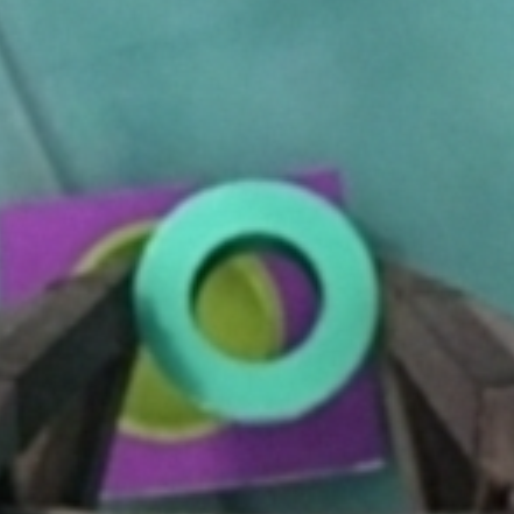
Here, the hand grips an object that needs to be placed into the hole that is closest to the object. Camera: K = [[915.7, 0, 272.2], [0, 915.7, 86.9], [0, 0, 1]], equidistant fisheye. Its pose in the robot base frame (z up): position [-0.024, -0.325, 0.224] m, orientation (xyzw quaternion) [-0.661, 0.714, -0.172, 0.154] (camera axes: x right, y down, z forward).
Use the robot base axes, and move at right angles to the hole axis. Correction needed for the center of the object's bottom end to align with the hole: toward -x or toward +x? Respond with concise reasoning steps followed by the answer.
Move to the right ≈ -19.6 mm, along [-0.08, -1.00, 0.00]
Move toward the bottom of the picture ≈ -1.4 mm, along [-1.00, 0.08, 0.00]
x: -19.6 × -0.08 + -1.4 × -1.0 = 3.0 mm
Answer: +x

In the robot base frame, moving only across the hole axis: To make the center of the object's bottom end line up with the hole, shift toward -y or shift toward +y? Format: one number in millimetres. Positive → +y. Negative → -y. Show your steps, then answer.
Move to the right ≈ -19.6 mm, along [-0.08, -1.00, 0.00]
Move toward the bottom of the picture ≈ -1.4 mm, along [-1.00, 0.08, 0.00]
y: -19.6 × -1.0 + -1.4 × 0.08 = 19.5 mm
Answer: +19.5

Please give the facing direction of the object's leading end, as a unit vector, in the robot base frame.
[0.06, -0.01, -1.00]

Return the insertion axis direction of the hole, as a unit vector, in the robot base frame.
[0.00, 0.00, -1.00]

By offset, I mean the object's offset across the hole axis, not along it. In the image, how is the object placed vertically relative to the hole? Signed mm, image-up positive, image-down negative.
-1.4 mm

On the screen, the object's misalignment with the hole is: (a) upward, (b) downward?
(b) downward

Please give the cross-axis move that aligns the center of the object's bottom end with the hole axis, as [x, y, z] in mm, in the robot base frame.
[2.9, 19.4, 0.0]

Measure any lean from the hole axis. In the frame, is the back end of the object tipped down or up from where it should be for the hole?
down

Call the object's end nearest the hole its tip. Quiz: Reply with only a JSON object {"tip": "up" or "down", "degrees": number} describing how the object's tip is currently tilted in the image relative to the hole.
{"tip": "up", "degrees": 4}

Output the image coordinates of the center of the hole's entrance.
(168, 326)

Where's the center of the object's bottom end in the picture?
(257, 313)

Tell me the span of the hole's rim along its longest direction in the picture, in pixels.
202

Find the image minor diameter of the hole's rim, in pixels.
195

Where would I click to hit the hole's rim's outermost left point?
(69, 323)

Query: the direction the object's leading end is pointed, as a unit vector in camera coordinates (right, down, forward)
[-0.01, 0.39, 0.92]

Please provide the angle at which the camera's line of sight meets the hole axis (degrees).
13

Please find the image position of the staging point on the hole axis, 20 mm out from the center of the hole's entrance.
(158, 306)

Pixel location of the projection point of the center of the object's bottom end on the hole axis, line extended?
(158, 305)

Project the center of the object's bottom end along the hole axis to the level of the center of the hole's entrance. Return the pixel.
(258, 334)
